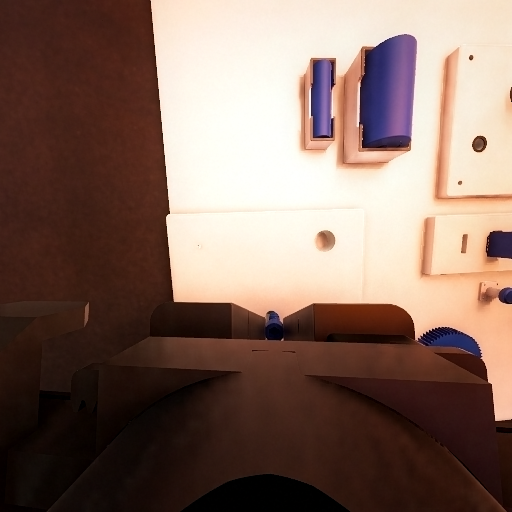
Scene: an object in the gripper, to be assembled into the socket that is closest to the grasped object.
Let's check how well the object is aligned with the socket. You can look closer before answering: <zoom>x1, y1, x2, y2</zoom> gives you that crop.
<zoom>220, 280, 320, 380</zoom>
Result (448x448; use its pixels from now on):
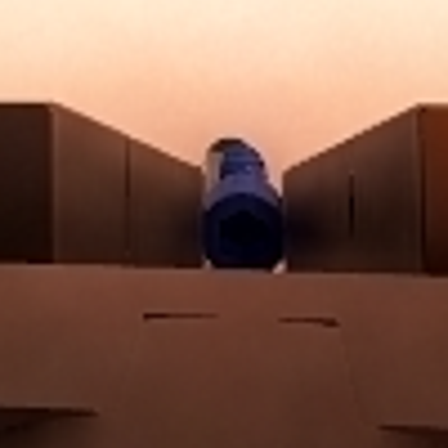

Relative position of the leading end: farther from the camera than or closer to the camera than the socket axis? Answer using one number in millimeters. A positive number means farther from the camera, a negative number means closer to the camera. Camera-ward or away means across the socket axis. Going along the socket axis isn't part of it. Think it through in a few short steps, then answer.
Leading end at (243, 167), socket at (229, 162)
Gap along the axis ≈ 2.1 mm
Pushed straight in, it lands at (241, 162)
Its miss has a component of 3.8 px farther from the camera
Scale that way ≈ 5.28 px/mm
Offset = 3.8 / 5.28 = 0.7 mm
So: 0.7

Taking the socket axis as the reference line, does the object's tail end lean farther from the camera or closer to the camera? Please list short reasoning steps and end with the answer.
If it were straight, the object would be seen about 27° from end-on
It's seen about 19° from end-on
Its tail end leans 27 - 19 = 8° closer to the camera, so its leading end points farther from the camera
So: closer

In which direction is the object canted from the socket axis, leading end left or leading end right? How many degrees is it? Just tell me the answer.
6° right

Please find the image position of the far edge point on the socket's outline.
(236, 184)

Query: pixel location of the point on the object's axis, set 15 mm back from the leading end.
(243, 200)

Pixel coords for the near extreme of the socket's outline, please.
(221, 139)

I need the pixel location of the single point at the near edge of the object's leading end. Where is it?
(236, 145)

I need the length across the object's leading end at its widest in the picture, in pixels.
47

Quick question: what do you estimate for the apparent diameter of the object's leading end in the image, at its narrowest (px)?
45

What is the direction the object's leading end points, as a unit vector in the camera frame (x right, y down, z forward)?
[0.10, 0.00, 1.00]

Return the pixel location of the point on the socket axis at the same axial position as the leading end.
(231, 167)
